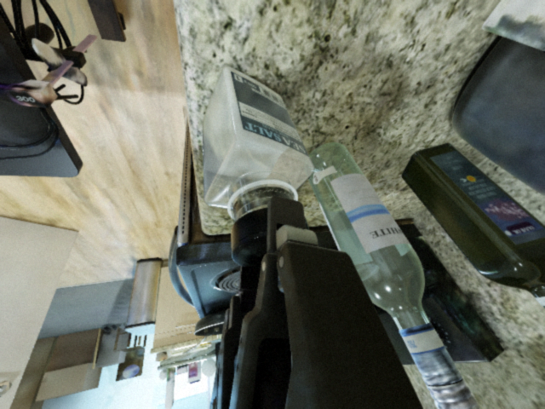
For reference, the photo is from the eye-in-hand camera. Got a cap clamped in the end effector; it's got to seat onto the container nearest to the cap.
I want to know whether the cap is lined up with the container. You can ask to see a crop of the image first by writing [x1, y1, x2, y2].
[210, 140, 340, 270]
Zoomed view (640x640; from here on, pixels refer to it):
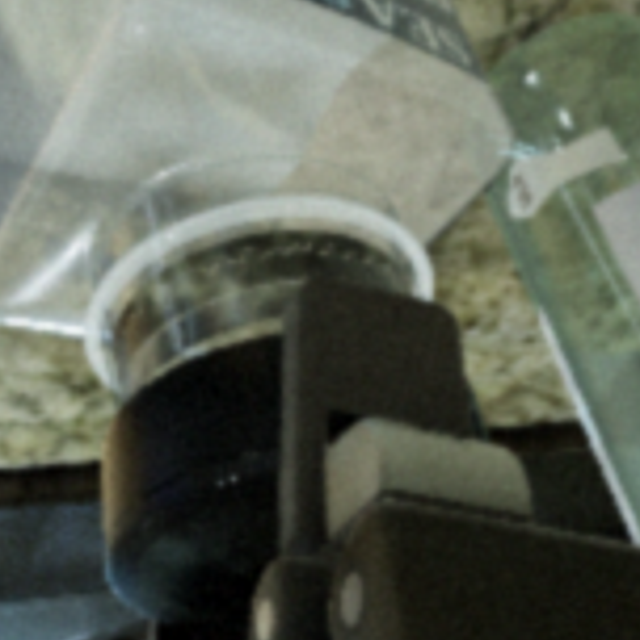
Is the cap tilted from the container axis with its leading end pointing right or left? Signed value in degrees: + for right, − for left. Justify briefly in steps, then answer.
Leading end at x=292, y=438
10 mm back along its center line: x=301, y=499
If it were straight, that would be at x=306, y=499
The difference has a component of 4.5 px left
At about 7.1 px/mm, that's 4.5 / 7.1 = 0.6 mm
Its tail end leans asin(0.6 / 10) = 3° that way, so its leading end points right
So: 3
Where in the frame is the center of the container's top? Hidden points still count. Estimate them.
x=283, y=407
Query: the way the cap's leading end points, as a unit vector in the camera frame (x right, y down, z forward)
[-0.14, -0.79, 0.60]
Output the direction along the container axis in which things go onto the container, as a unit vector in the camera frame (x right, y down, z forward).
[-0.21, -0.79, 0.58]
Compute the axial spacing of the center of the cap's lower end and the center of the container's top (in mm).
5.3
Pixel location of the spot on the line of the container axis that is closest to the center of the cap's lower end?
x=290, y=437
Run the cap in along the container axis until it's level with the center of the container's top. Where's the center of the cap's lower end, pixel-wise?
x=285, y=408
